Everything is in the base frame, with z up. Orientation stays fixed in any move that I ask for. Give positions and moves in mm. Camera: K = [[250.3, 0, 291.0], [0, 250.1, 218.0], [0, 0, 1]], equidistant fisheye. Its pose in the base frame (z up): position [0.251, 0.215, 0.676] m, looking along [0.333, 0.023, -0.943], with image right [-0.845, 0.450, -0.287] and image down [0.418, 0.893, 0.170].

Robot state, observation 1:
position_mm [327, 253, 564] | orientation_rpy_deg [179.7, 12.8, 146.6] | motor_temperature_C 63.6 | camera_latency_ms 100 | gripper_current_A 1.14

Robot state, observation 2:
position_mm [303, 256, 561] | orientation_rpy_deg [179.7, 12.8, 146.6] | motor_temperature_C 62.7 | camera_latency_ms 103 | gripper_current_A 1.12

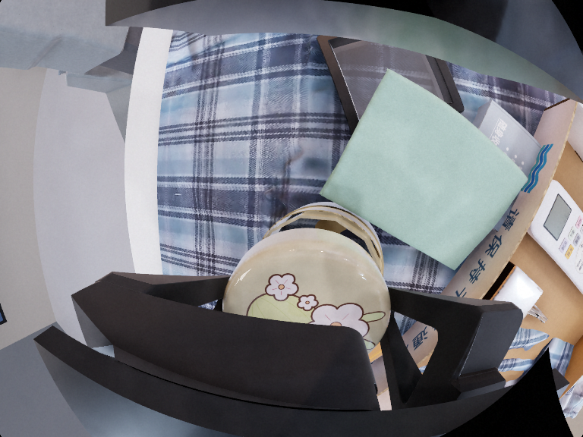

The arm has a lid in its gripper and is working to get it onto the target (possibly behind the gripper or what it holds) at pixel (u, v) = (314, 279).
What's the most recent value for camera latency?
103 ms

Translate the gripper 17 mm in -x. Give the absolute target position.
[286, 256, 561]

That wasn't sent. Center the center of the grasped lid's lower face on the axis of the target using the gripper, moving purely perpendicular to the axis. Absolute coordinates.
[299, 251, 561]

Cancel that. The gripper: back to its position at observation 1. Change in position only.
[24, -3, 3]
